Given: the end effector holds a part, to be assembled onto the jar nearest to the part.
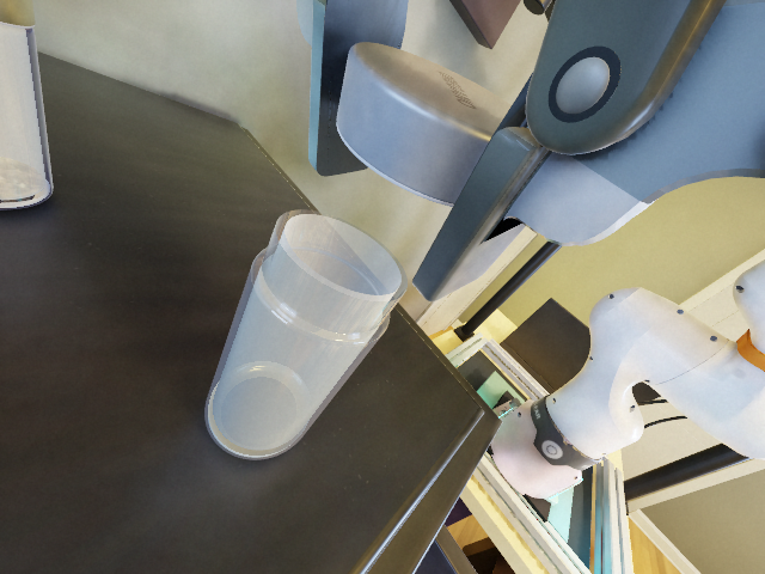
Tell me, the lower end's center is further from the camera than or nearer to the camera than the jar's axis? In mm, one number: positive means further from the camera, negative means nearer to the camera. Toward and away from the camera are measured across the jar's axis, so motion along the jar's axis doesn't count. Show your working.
Lower end at (426, 152), jar at (331, 282)
Gap along the axis ≈ 43.1 mm
Pushed straight on, it lands at (349, 280)
Its miss has a component of 10.9 px further from the camera
Scale that way ≈ 1.74 px/mm
Offset = 10.9 / 1.74 = 6.3 mm
Answer: 6.3
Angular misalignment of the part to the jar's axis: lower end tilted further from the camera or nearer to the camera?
further
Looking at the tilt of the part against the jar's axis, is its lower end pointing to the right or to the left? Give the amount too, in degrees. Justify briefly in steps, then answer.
Lower end at (426, 152)
10 mm back along its center line: (446, 108)
If it were straight, that would be at (451, 110)
The difference has a component of 6.0 px to the left
At about 4.52 px/mm, that's 6.0 / 4.52 = 1.3 mm
Its upper end leans asin(1.3 / 10) = 7° that way, so its lower end points to the right
Answer: right, 7°
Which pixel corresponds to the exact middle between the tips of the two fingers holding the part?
(388, 222)
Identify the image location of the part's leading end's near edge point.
(411, 193)
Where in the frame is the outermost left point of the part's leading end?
(343, 112)
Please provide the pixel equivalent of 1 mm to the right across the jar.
3.4
